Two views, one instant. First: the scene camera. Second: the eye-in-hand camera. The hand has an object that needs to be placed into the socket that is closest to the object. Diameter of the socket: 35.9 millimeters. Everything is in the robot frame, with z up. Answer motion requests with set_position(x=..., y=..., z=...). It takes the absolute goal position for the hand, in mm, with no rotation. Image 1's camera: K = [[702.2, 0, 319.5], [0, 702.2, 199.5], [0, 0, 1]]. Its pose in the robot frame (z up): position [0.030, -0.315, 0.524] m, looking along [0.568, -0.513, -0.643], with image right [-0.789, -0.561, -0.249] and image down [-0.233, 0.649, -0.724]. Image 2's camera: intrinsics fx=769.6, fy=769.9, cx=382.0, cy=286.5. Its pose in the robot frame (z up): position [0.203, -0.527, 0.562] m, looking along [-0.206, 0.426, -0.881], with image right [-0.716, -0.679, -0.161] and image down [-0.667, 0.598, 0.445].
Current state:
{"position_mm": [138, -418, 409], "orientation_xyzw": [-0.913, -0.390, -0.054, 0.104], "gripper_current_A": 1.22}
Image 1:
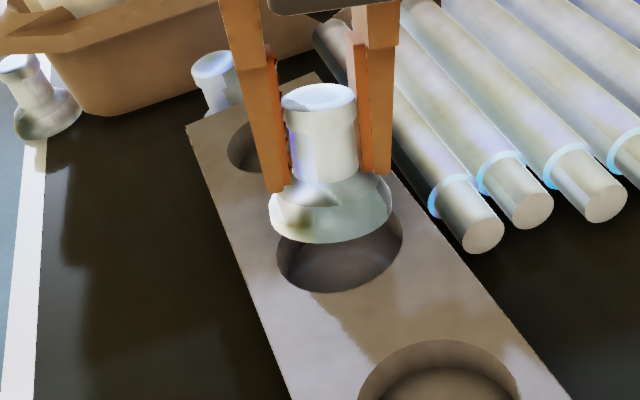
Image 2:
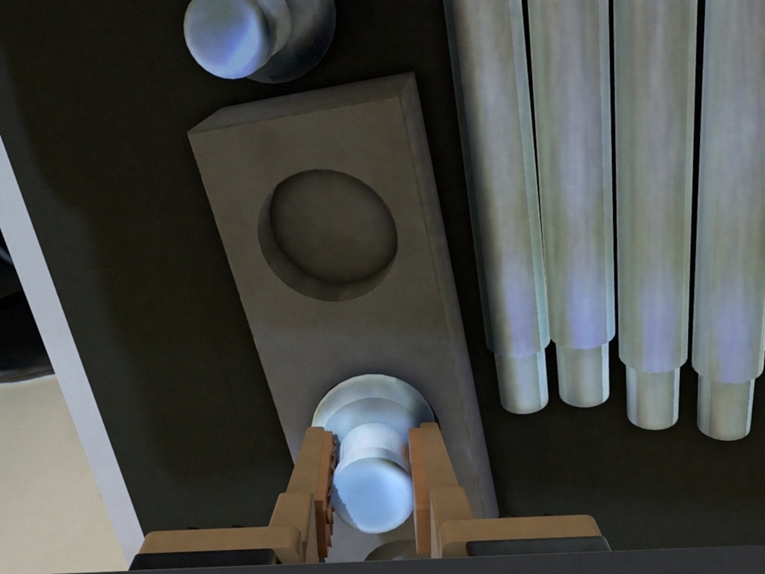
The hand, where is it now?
[138, -418, 409]
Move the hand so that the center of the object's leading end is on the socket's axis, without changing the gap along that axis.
set_position(x=135, y=-414, z=409)
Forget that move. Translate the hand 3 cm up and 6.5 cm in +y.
set_position(x=138, y=-353, z=439)
